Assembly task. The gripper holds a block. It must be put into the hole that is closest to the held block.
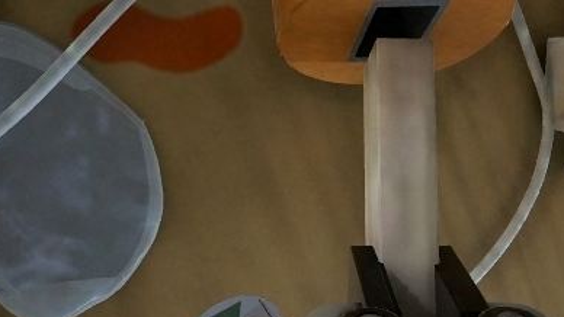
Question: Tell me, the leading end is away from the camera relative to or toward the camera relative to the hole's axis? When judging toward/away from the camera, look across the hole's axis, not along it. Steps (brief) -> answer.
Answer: Leading end at x=396, y=54, hole at x=394, y=33
Gap along the axis ≈ 4.1 mm
Pushed straight in, it lands at x=394, y=39
Its miss has a component of 6.3 px away from the camera
Scale that way ≈ 1.84 px/mm
Offset = 6.3 / 1.84 = 3.4 mm
Answer: Away
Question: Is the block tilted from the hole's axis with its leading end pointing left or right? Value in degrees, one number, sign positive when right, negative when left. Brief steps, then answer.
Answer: Leading end at x=396, y=54
50 mm back along its center line: x=400, y=249
If it were straight, that would be at x=427, y=244
The difference has a component of 28.4 px left
At about 4.14 px/mm, that's 28.4 / 4.14 = 6.9 mm
Its rear end leans asin(6.9 / 50) = 8° that way, so its leading end points right
Answer: 8
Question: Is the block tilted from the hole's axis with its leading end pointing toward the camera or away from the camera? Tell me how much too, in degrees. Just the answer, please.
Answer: 7° toward
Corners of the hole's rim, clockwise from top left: x=377, y=6, x=440, y=5, x=410, y=55, x=354, y=57
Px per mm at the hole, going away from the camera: 1.9
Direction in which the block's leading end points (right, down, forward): [-0.01, -0.99, 0.11]
